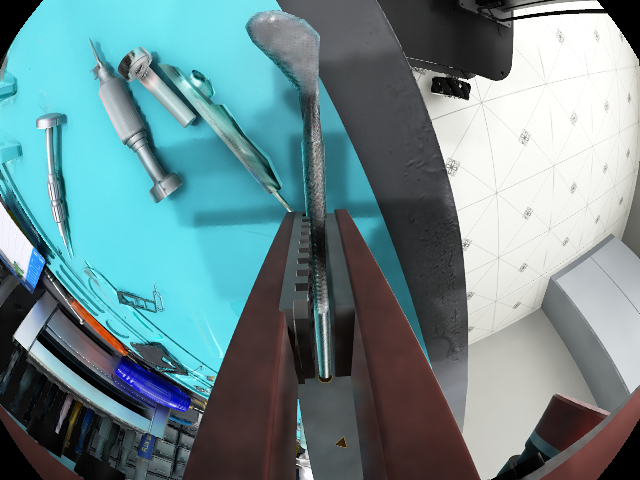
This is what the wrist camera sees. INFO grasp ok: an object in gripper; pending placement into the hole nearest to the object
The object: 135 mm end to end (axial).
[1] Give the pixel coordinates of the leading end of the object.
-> (325, 374)
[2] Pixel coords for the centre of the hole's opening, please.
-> (325, 376)
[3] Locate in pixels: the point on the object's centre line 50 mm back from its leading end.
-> (321, 299)
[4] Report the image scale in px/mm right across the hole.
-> 2.1
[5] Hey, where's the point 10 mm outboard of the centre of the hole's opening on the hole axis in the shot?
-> (325, 367)
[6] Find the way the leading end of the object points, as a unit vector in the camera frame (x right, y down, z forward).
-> [0.04, 0.87, 0.49]
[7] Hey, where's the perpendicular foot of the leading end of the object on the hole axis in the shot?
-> (325, 375)
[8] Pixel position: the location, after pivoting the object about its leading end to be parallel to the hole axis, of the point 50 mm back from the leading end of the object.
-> (324, 307)
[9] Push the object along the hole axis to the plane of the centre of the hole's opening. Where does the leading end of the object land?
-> (325, 375)
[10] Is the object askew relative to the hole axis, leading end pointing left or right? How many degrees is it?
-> Right, 1°
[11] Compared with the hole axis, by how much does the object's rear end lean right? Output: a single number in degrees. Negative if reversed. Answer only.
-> -1
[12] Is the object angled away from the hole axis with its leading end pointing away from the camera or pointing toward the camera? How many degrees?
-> Toward, 4°
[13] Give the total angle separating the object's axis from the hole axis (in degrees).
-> 4°
